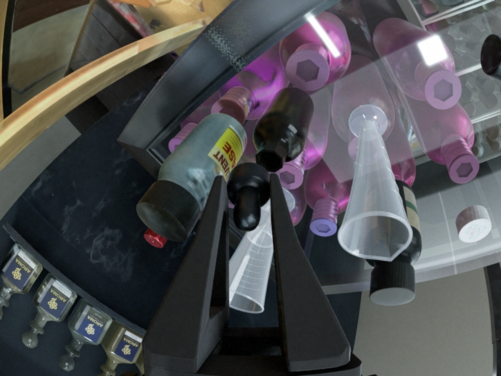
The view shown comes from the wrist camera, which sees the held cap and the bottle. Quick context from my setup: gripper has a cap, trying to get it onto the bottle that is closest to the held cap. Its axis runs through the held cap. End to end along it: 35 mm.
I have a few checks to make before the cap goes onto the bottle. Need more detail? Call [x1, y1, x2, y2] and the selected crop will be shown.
[170, 130, 310, 270]
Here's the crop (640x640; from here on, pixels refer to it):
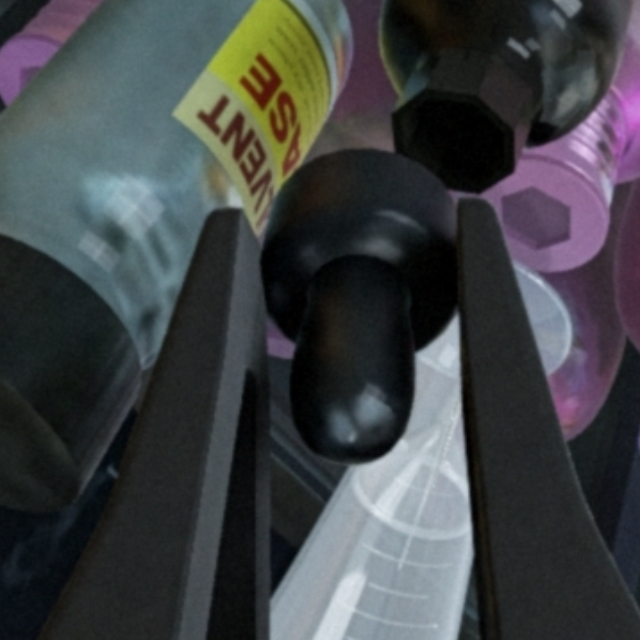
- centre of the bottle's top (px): (452, 142)
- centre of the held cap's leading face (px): (364, 227)
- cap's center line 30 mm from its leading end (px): (351, 406)
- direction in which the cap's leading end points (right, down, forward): [0.04, -0.58, 0.82]
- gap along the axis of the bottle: 20 mm
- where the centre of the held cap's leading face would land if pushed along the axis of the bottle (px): (414, 123)
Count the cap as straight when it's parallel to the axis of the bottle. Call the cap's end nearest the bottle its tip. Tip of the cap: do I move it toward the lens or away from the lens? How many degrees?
Toward the lens, 15°
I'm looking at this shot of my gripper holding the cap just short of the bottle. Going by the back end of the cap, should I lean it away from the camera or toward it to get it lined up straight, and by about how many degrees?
Away from the camera, 15°
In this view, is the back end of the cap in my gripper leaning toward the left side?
No
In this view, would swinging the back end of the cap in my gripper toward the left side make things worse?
No
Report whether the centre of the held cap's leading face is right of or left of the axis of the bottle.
left
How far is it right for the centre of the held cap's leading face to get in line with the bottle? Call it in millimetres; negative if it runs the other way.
5
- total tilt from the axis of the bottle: 19 degrees
